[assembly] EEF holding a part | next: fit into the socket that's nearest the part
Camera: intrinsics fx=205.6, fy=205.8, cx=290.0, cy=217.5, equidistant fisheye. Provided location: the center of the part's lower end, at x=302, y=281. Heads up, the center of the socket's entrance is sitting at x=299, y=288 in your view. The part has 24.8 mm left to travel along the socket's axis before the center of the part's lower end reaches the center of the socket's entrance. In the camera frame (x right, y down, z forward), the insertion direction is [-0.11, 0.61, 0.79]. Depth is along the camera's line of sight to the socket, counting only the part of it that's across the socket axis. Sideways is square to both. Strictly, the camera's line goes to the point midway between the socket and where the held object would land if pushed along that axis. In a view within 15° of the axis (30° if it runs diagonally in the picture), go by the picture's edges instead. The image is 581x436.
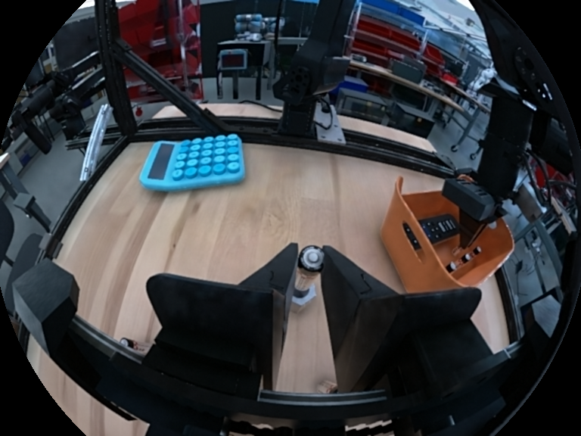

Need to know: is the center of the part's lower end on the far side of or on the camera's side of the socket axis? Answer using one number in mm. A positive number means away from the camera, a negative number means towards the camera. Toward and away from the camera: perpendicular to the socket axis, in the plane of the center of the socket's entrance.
-2.9

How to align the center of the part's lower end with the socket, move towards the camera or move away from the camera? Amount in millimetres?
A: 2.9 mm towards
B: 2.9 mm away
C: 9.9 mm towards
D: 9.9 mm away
B

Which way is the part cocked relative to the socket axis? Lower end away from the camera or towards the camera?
away

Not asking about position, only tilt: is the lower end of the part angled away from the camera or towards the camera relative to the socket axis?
away

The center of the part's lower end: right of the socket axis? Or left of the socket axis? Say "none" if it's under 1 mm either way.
none
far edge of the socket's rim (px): x=303, y=280
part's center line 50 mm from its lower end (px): x=313, y=257
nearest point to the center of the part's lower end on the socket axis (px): x=304, y=278
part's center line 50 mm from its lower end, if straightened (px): x=317, y=247
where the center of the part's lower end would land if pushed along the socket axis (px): x=297, y=291
